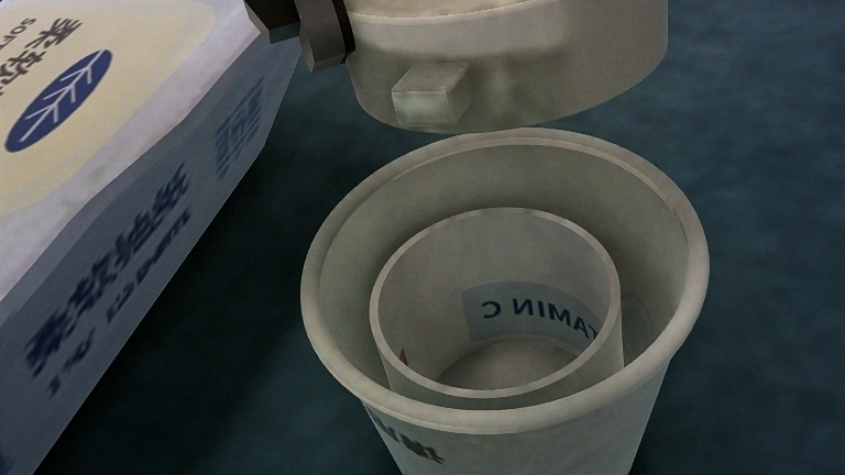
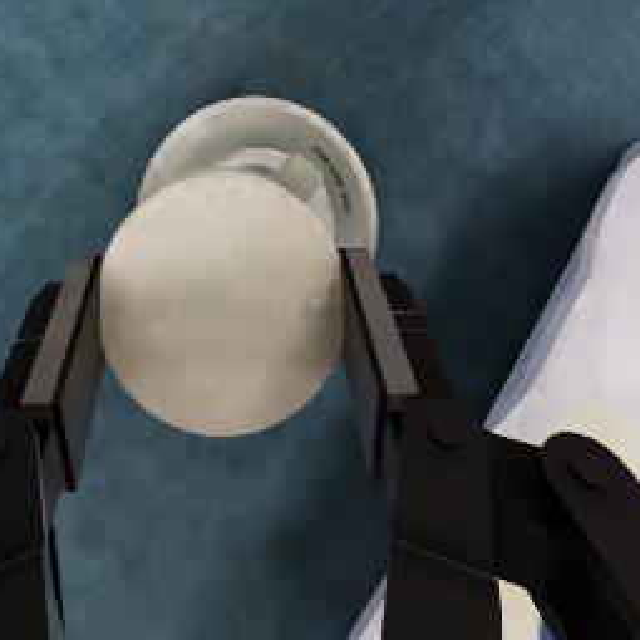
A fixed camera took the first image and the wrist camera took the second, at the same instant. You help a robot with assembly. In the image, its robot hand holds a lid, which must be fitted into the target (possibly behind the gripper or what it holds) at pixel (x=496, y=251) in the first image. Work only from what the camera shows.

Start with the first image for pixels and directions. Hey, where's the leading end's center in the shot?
(507, 60)
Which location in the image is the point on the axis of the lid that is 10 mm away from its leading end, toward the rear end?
(498, 4)
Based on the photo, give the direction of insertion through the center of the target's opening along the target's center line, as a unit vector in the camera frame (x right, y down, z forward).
[0.17, 0.70, 0.69]
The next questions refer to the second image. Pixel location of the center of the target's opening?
(257, 215)
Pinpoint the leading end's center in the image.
(222, 275)
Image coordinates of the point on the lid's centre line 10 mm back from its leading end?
(222, 289)
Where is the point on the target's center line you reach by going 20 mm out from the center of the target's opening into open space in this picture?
(262, 215)
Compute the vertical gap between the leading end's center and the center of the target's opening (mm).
29
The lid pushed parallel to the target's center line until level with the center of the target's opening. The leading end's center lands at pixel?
(221, 266)
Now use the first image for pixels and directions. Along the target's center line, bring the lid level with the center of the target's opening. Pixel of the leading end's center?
(523, 186)
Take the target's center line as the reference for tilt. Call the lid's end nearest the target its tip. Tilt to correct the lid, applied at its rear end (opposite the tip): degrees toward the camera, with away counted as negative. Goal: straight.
12°
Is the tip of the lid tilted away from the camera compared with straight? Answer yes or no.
no
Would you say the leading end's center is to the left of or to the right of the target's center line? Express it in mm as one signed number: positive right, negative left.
7
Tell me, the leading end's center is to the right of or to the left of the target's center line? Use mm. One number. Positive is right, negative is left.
7
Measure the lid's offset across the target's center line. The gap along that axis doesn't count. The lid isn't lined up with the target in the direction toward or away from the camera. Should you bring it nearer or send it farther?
Nearer
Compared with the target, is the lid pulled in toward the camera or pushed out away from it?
Pushed out
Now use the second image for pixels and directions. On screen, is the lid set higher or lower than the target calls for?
lower
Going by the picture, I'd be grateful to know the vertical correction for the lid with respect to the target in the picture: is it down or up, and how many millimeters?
Up, 14 mm
